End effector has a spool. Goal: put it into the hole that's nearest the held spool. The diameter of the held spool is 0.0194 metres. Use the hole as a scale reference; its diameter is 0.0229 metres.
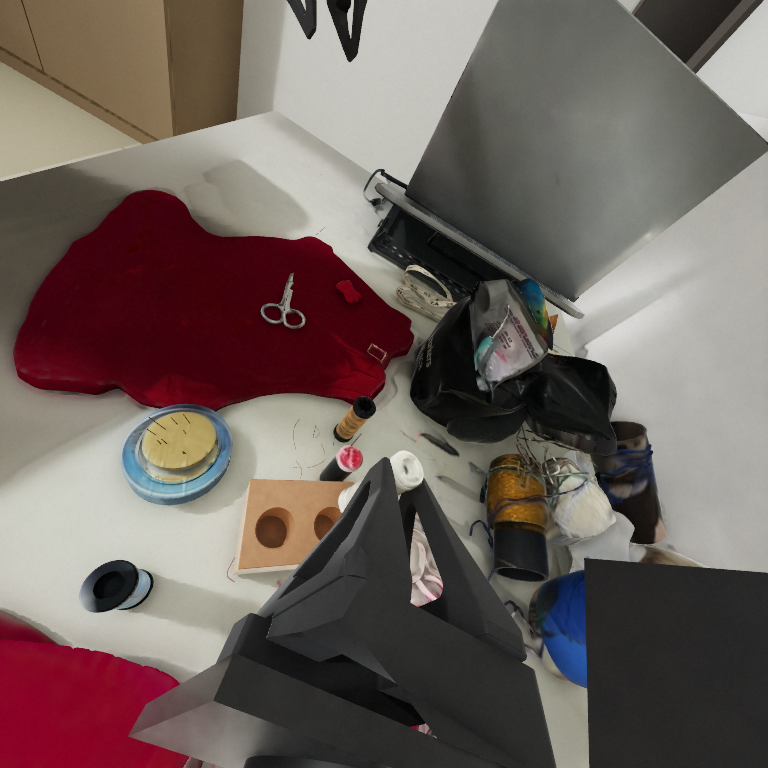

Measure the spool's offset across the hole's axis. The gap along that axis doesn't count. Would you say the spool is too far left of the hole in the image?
No
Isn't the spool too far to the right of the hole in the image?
Yes
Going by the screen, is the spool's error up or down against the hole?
The error is up on the screen.
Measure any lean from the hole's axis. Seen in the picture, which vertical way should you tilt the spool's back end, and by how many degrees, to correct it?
Down, 6°
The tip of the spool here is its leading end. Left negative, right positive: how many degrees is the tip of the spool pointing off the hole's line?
-10°
